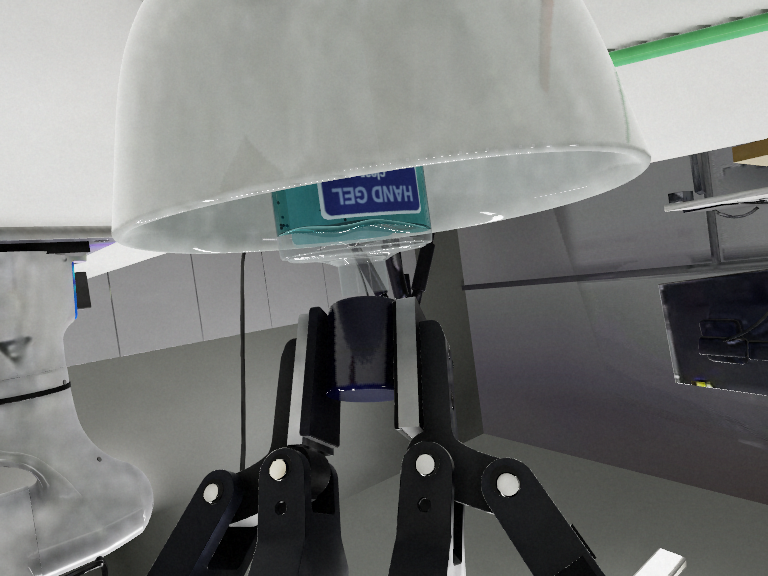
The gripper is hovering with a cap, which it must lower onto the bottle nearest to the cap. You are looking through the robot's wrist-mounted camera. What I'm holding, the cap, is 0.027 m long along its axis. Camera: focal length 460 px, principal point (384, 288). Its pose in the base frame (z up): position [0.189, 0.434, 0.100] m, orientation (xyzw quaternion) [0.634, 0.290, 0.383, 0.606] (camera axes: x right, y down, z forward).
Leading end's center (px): (367, 309)
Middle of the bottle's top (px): (361, 263)
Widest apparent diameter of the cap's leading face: 77 px
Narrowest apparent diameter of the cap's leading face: 27 px
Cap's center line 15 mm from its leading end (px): (367, 356)
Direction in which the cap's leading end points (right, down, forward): [-0.02, -0.92, 0.39]
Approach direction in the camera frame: [-0.13, -0.99, -0.03]
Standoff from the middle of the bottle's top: 14 mm
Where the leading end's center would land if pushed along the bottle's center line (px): (360, 263)
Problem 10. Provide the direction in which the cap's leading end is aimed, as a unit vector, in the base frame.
[0.40, -0.14, -0.90]
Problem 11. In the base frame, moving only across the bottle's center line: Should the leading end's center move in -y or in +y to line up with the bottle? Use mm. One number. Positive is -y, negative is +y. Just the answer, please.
1
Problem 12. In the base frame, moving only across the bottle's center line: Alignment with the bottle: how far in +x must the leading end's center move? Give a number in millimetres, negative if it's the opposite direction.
2
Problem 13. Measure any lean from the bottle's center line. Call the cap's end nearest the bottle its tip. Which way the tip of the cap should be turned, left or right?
It should be turned to the left.
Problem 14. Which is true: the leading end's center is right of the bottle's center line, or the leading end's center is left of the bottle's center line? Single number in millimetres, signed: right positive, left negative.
0
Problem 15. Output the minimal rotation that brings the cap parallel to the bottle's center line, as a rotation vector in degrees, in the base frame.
[8, 24, 0]
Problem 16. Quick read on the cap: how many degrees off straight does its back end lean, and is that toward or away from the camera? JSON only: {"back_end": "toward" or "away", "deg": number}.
{"back_end": "toward", "deg": 24}
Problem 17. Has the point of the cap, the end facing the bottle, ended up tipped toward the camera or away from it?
Away from it
